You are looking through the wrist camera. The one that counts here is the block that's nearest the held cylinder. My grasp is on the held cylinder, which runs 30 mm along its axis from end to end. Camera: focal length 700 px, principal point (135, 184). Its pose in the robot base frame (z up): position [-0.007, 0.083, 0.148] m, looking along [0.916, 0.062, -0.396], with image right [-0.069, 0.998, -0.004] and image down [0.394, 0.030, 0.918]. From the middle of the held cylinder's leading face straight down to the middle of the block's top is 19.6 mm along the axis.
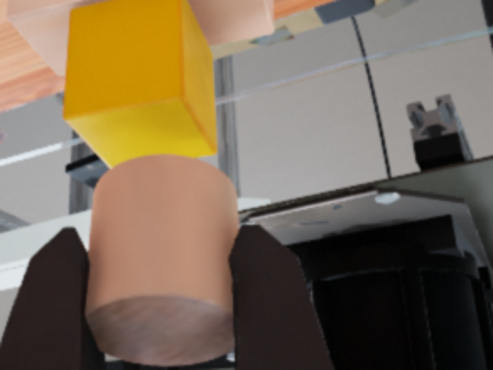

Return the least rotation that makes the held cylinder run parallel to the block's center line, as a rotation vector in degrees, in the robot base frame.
[-3, 14, 0]

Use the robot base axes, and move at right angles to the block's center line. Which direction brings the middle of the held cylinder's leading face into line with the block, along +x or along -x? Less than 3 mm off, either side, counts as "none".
+x

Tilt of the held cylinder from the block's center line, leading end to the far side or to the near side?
far side

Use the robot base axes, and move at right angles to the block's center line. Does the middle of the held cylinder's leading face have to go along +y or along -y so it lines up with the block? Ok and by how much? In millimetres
3.4 mm -y

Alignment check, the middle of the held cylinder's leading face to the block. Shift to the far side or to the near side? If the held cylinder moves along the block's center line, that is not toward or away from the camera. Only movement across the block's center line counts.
far side

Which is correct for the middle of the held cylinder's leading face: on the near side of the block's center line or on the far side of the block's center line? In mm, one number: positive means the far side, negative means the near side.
-11.4

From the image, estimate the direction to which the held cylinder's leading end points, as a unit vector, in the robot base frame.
[0.24, 0.06, -0.97]
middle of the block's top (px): (143, 138)
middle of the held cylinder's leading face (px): (165, 198)
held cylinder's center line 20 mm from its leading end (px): (163, 284)
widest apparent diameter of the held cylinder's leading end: 144 px
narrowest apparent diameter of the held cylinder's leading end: 85 px
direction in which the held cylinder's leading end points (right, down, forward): [0.04, -0.79, 0.61]
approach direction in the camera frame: [0.00, -0.92, 0.40]
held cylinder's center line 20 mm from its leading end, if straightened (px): (166, 294)
